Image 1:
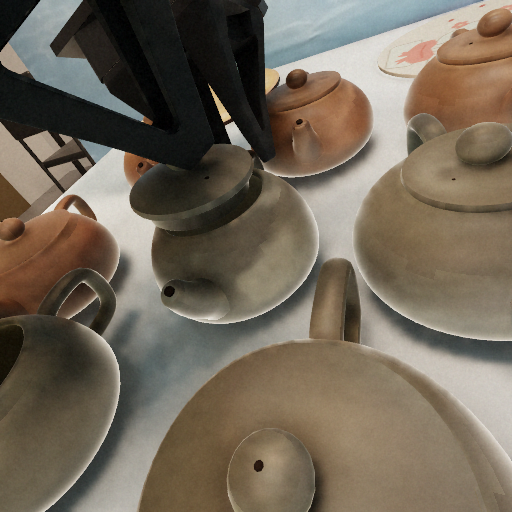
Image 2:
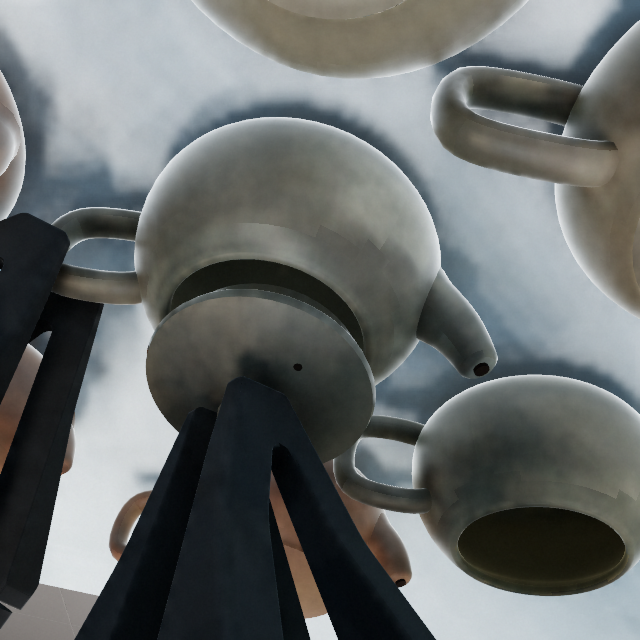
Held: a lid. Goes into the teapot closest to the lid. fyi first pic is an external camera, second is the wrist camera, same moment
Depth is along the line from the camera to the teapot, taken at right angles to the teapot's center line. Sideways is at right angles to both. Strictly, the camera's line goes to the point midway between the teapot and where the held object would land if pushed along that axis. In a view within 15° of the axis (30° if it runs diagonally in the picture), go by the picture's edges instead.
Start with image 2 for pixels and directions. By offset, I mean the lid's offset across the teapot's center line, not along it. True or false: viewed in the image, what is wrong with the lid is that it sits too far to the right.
True
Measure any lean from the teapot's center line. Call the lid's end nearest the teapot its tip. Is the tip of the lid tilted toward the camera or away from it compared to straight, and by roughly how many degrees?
Away from the camera, 6°
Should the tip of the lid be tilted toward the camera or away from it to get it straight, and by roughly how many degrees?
Toward the camera, 6°
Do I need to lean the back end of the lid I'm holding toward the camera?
No.
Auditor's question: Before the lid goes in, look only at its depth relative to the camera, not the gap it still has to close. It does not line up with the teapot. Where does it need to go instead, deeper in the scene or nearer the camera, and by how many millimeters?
Nearer the camera, 3.7 mm
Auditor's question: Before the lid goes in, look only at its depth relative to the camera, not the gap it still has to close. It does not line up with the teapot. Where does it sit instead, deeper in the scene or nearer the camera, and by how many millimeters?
Deeper in the scene, 3.7 mm
